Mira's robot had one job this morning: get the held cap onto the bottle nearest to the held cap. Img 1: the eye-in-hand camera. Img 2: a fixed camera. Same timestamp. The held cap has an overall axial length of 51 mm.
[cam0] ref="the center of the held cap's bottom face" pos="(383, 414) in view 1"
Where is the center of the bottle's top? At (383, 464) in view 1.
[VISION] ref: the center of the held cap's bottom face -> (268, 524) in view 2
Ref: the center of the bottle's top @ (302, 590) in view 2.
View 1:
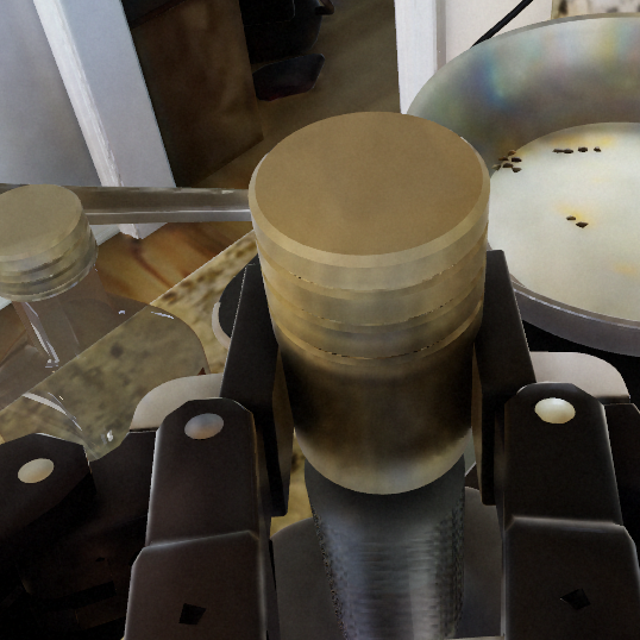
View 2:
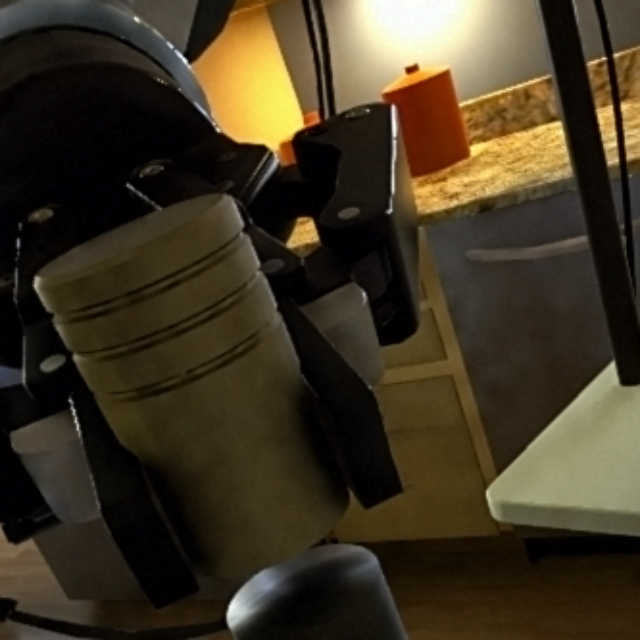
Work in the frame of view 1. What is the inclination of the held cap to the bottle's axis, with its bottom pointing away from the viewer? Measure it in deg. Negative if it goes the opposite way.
-0.8
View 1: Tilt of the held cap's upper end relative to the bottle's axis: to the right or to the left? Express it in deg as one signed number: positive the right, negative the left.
+1.3
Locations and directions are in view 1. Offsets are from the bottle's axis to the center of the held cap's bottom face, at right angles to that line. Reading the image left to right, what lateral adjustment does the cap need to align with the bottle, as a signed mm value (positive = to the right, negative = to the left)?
-0.8 mm
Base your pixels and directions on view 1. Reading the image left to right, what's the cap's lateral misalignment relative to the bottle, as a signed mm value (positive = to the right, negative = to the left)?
+0.8 mm
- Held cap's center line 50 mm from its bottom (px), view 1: (368, 182)
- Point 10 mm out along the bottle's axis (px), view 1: (380, 433)
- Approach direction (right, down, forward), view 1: [0.07, 0.73, 0.68]
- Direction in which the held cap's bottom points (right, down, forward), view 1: [0.05, 0.74, 0.67]
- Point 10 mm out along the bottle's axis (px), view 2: (282, 544)
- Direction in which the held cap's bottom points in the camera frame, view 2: [0.34, 0.81, 0.48]
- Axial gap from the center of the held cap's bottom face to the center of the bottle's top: 14.7 mm
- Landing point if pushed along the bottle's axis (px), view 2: (298, 593)
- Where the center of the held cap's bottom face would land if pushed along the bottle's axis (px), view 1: (388, 462)
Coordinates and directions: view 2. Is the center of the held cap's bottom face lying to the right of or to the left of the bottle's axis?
Left
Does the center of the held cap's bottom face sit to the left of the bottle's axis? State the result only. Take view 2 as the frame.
Yes
